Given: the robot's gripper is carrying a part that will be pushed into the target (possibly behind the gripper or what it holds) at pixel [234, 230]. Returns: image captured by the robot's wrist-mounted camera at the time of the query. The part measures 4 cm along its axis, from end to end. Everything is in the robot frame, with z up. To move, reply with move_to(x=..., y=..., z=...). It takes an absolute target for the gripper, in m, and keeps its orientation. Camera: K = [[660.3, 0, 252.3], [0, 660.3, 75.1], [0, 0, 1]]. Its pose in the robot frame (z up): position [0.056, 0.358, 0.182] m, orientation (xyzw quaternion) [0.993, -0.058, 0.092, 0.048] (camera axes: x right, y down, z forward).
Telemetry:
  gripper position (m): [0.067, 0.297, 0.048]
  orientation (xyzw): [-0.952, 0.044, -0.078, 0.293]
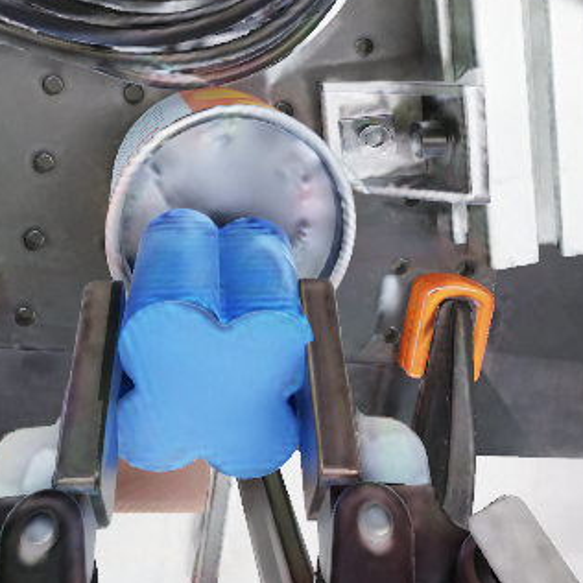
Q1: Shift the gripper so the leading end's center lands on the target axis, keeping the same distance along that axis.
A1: move_to(x=0.075, y=0.307, z=0.048)
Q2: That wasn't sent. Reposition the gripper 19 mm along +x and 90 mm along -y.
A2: move_to(x=0.086, y=0.207, z=0.048)
